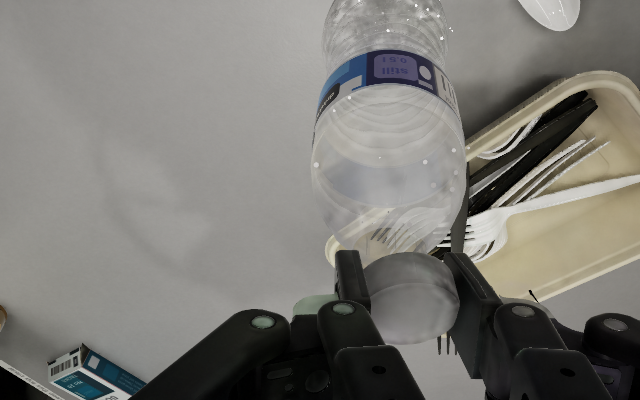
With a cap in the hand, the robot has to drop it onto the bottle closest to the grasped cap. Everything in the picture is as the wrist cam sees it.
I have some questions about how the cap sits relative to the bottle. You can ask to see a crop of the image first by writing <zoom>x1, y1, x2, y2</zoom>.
<zoom>300, 170, 480, 350</zoom>
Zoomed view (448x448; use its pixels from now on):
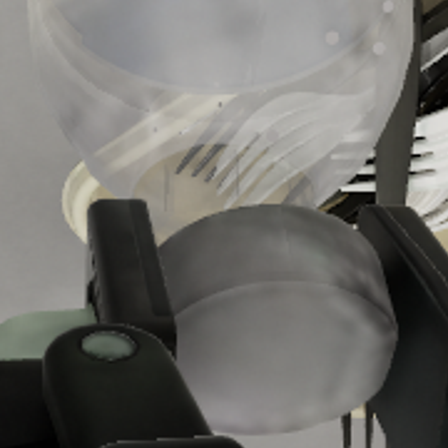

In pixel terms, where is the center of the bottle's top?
(224, 259)

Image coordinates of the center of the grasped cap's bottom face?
(257, 284)

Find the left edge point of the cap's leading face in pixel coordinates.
(135, 294)

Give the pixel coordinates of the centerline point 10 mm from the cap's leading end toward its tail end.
(268, 351)

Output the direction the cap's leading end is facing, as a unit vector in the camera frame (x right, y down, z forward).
[-0.02, -0.66, 0.75]

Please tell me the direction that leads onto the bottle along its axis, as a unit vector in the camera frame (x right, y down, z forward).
[0.08, -0.67, 0.74]

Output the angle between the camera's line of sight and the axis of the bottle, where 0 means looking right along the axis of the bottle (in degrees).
50

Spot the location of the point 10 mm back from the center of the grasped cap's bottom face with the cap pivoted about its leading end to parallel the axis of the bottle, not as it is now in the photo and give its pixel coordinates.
(260, 351)

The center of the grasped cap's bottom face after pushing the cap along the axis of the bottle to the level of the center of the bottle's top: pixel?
(254, 225)

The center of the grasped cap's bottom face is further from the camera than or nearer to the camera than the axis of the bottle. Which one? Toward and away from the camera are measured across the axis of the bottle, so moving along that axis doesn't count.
nearer

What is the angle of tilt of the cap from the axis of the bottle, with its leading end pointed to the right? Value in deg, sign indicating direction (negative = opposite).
-5

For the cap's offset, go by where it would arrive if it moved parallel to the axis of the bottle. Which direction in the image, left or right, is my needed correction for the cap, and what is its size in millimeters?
Left, 4.0 mm

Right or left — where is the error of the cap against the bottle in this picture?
Right

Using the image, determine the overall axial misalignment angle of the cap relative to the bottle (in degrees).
5
